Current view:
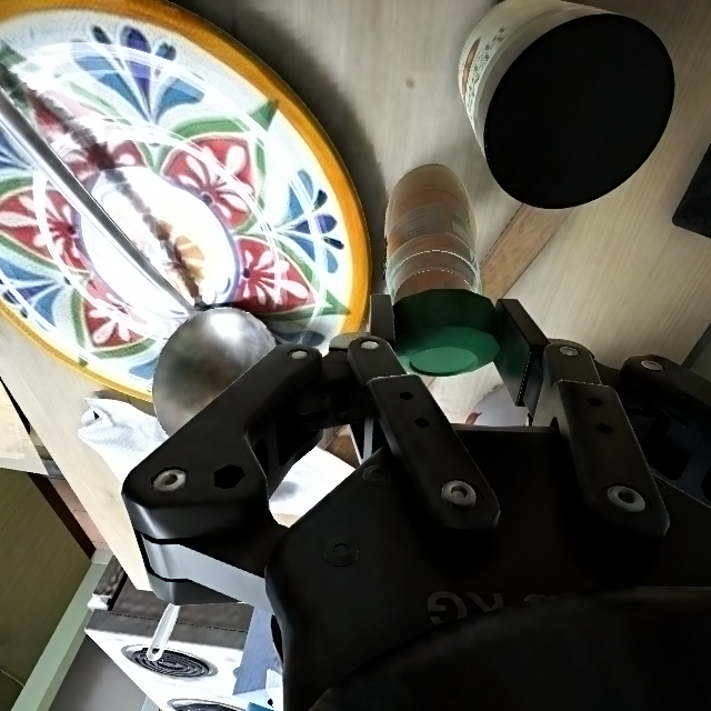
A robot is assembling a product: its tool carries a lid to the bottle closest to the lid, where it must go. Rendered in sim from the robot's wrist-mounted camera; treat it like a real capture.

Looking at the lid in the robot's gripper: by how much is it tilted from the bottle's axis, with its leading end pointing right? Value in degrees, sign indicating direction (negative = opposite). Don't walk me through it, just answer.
0
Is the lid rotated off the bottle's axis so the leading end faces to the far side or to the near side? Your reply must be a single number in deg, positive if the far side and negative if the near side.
-24
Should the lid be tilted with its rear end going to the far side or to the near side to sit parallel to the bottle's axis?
Near side
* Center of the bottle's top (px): (433, 306)
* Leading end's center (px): (439, 319)
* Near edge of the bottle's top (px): (431, 265)
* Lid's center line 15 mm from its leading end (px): (441, 356)
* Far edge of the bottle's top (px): (435, 342)
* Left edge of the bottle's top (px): (387, 309)
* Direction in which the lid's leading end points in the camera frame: [0.03, -0.90, 0.44]
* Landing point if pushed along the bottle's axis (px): (438, 305)
